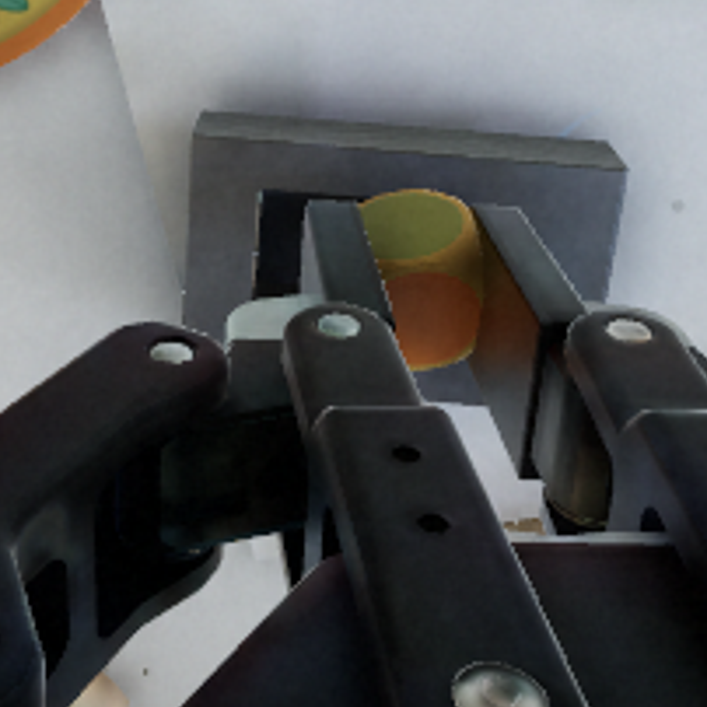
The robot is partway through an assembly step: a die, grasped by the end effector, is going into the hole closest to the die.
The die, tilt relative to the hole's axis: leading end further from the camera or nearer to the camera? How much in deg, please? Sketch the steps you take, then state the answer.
Leading end at (401, 241)
10 mm back along its center line: (411, 280)
If it were straight, that would be at (405, 265)
The difference has a component of 15.7 px further from the camera
At about 6.44 px/mm, that's 15.7 / 6.44 = 2.4 mm
Its rear end leans asin(2.4 / 10) = 14° that way, so its leading end points nearer to the camera
So: nearer, 14°
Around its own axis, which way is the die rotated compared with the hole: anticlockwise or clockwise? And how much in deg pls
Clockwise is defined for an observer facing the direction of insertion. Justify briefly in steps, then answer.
Across its leading end, its midline runs from (339, 251) to (465, 231)
Matched to the hole, that would run from (339, 239) to (464, 243)
So it's rolled about 13° anticlockwise
So: anticlockwise, 13°
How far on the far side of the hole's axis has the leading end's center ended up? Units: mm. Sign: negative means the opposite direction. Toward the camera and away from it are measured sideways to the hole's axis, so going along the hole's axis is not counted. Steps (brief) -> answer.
Leading end at (401, 241), hole at (317, 254)
Gap along the axis ≈ 13.5 mm
Pushed straight in, it lands at (397, 212)
Its miss has a component of 38.5 px nearer to the camera
Scale that way ≈ 5.71 px/mm
Offset = 38.5 / 5.71 = 6.7 mm
So: -6.7
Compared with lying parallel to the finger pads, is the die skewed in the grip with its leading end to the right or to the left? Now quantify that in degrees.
0°
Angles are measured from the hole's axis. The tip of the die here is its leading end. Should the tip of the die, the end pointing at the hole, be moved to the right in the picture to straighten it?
Yes
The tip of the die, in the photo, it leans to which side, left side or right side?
left
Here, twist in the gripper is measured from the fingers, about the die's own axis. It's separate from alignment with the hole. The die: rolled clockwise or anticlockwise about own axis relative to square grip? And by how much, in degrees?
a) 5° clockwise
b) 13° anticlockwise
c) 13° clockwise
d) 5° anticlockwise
b
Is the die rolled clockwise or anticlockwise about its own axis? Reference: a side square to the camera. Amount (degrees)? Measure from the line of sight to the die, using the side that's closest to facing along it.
clockwise, 6°
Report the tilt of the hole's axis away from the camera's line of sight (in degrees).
21°
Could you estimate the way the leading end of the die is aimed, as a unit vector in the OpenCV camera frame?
[0.00, -0.52, 0.86]
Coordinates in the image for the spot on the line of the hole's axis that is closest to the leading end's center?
(316, 285)
